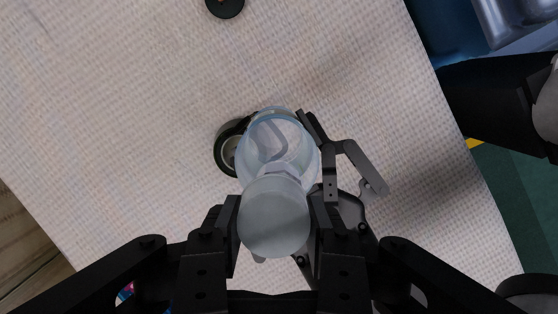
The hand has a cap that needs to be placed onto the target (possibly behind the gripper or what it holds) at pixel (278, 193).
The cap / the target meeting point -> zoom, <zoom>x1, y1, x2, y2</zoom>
<zoom>210, 150, 320, 260</zoom>
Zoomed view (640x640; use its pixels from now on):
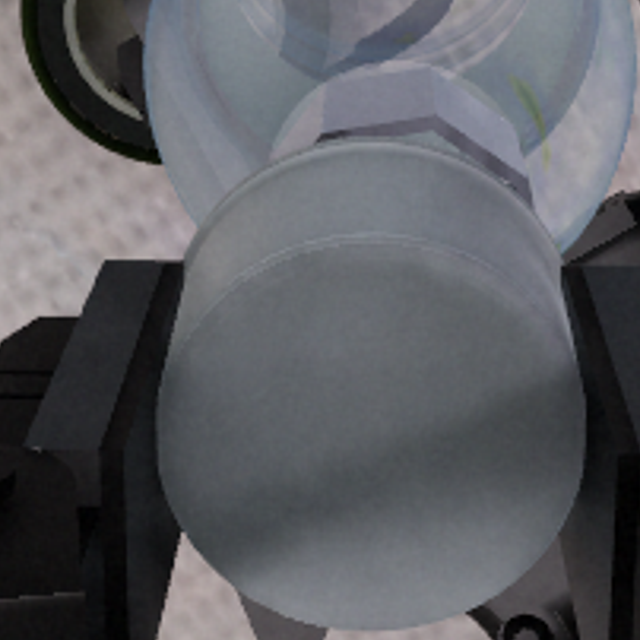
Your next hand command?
Move the cap 2.6 mm right and 1.5 mm to the near side. Then push it straight on.
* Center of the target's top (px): (401, 255)
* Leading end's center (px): (372, 327)
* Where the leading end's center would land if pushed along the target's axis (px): (372, 271)
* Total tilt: 0.7 degrees
